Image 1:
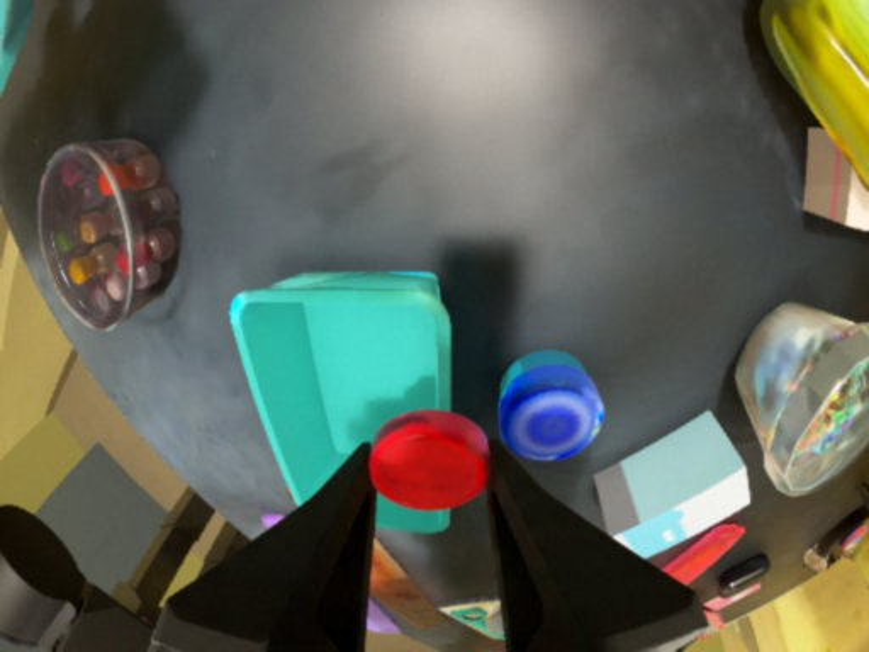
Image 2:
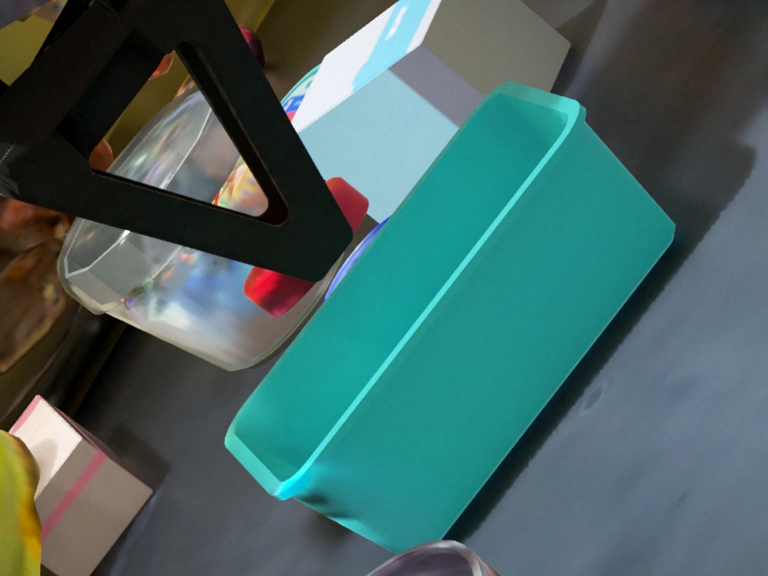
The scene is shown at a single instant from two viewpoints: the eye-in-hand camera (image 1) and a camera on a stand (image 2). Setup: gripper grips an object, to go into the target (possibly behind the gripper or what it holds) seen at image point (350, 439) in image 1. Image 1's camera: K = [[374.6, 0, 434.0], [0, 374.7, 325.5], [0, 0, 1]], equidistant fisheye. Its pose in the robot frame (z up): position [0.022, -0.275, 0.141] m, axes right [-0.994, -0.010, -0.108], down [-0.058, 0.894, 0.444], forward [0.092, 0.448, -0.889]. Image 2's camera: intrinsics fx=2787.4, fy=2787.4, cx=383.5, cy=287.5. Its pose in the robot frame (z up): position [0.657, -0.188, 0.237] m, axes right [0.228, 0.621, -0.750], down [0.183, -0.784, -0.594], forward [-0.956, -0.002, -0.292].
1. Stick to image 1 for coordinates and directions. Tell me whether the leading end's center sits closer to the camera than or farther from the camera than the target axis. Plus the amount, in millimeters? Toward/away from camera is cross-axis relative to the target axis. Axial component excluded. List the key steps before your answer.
Image 1: leading end at (429, 452), target at (350, 439)
Image 2: leading end at (321, 259), target at (395, 280)
Let g be the gap along the axis, d the offset away from image 1's camera, and s the offset to the right in image 1
s ≈ 25.5 mm
In image 1 it looks -5.3 mm out along the axis: 0.74 g + 0.67 d - 0.09 s = -5.3
In image 2 it looks 7.0 mm across the axis (down is positive): -0.97 d - 0.26 s = 7.0
Solving: g = 8.7 mm, d = -14.1 mm
=> 14.1 mm closer

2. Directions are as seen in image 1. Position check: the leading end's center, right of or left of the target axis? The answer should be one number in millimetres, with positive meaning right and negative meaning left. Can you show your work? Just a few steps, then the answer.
Leading end at (429, 452), target at (350, 439)
Gap along the axis ≈ 8.6 mm
Pushed straight in, it lands at (433, 433)
Its miss has a component of 78.0 px right
Scale that way ≈ 3.05 px/mm
Offset = 78.0 / 3.05 = 25.6 mm
=> 25.6

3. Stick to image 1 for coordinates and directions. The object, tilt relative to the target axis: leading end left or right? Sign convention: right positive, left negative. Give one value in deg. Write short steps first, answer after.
Leading end at (429, 452)
10 mm back along its center line: (430, 478)
If it were straight, that would be at (425, 477)
The difference has a component of 4.5 px right
At about 3.54 px/mm, that's 4.5 / 3.54 = 1.3 mm
Its back end leans asin(1.3 / 10) = 7° that way, so its leading end points left
=> -7

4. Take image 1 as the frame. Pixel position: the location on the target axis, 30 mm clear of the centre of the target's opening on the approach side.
(322, 509)

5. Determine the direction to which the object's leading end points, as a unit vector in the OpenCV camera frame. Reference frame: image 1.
[-0.02, -0.46, 0.89]

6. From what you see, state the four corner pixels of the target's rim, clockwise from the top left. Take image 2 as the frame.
(494, 90), (576, 116), (286, 489), (230, 430)

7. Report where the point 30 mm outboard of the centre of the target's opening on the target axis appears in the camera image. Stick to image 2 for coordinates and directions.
(294, 199)

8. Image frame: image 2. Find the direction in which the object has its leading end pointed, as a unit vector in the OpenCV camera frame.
[0.76, 0.62, 0.17]

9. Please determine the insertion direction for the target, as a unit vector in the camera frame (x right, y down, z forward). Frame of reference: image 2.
[0.75, 0.59, 0.29]

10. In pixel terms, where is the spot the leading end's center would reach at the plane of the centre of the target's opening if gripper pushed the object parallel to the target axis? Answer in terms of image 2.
(349, 281)
